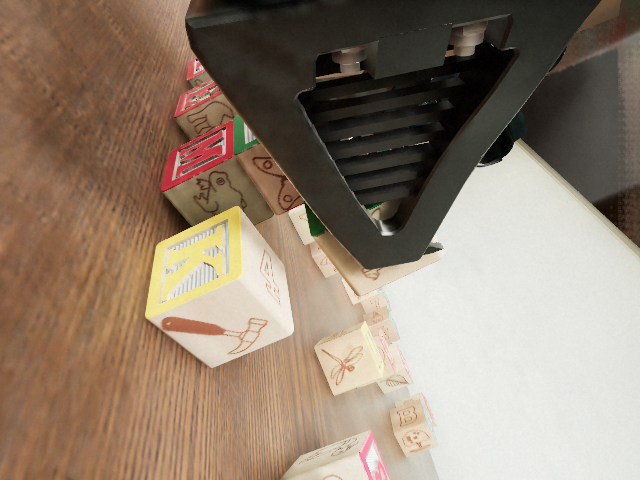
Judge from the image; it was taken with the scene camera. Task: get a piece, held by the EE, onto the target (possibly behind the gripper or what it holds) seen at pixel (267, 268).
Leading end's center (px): x=327, y=238
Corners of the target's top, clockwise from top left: x=239, y=203, x=284, y=263, x=295, y=334, x=243, y=274
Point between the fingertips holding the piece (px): x=371, y=225
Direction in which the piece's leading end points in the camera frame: [-0.87, 0.44, 0.21]
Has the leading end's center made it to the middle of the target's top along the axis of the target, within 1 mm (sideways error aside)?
No
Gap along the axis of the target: 18.7 mm
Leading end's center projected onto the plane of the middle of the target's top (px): x=274, y=262
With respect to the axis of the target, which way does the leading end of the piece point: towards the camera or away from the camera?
Away
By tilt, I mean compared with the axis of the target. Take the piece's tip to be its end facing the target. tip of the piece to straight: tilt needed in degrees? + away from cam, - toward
-3°
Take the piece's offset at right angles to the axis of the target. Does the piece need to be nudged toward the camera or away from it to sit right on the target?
Toward it
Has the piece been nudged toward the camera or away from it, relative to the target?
Away from it
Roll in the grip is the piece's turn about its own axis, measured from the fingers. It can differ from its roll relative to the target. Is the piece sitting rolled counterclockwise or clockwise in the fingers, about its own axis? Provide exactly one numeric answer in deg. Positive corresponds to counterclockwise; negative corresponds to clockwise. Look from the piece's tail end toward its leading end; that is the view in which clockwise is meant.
-1
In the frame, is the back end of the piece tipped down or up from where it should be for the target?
up
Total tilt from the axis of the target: 4 degrees
